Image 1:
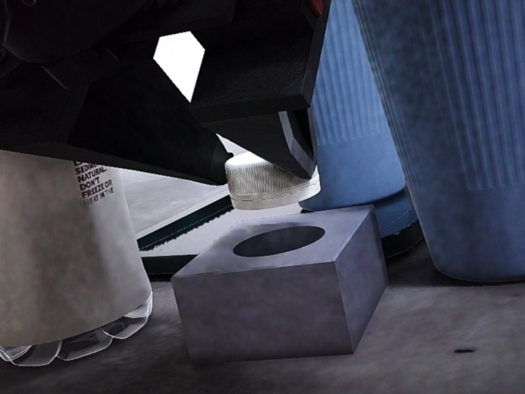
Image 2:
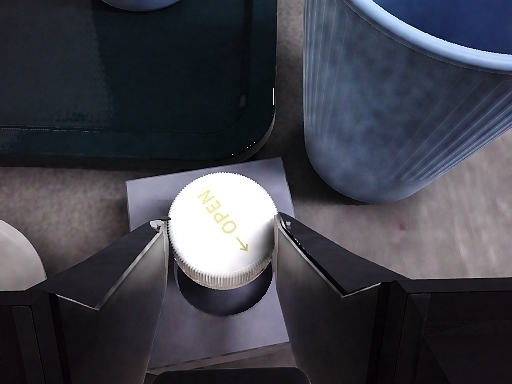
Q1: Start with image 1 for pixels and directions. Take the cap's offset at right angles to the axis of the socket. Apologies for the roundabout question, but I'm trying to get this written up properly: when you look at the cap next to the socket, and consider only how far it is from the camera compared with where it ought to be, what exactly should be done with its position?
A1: Move it closer to the camera
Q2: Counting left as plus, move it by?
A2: 2.4 mm
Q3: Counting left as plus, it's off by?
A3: -2.4 mm
